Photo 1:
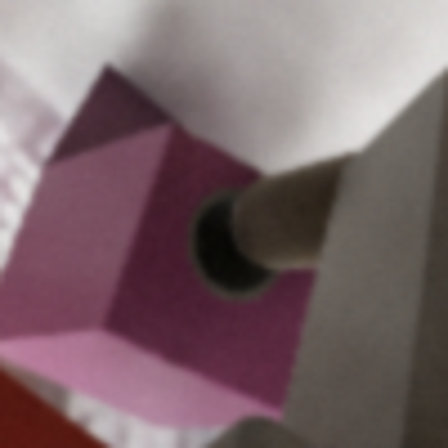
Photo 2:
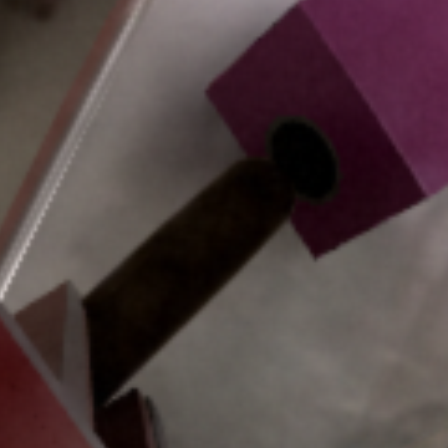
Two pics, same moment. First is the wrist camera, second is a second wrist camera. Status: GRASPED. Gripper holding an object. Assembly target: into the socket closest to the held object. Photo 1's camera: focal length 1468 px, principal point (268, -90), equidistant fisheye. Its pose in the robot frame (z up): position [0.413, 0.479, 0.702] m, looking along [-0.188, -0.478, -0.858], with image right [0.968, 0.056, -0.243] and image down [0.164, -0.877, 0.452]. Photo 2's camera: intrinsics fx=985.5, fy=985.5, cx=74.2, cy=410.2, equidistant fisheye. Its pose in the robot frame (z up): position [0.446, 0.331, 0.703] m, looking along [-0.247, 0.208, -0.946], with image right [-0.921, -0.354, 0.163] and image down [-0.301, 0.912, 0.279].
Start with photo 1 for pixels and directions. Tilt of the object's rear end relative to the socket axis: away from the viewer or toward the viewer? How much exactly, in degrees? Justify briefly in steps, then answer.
If it were straight, the object would be seen about 35° from end-on
It's seen about 24° from end-on
Its rear end leans 35 - 24 = 11° toward the viewer, so its leading end points away from the viewer
Answer: 11° toward

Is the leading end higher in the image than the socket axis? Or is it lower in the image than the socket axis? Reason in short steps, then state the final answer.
Leading end at (269, 224), socket at (236, 244)
Gap along the axis ≈ 9.8 mm
Pushed straight in, it lands at (238, 231)
Its miss has a component of 12.6 px toward the top of the picture
Scale that way ≈ 5.71 px/mm
Offset = 12.6 / 5.71 = 2.2 mm
Answer: higher

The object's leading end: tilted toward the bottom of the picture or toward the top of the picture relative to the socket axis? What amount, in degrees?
0°

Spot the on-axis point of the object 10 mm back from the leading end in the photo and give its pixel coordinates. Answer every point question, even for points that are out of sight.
(294, 219)

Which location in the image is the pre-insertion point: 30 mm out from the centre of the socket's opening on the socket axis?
(340, 222)

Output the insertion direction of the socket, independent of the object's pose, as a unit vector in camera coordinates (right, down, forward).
[-0.56, 0.30, 0.77]

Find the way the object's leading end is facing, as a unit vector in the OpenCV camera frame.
[-0.40, 0.28, 0.87]

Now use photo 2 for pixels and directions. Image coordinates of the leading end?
(267, 185)

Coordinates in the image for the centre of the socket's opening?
(302, 160)

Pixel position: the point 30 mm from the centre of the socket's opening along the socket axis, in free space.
(201, 220)

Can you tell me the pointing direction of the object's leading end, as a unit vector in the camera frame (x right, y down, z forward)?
[0.62, -0.62, 0.48]

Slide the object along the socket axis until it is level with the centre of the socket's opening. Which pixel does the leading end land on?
(298, 166)

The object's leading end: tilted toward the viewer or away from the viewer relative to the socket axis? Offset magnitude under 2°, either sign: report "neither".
away

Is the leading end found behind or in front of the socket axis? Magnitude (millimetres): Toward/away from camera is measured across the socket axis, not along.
2.3 mm behind
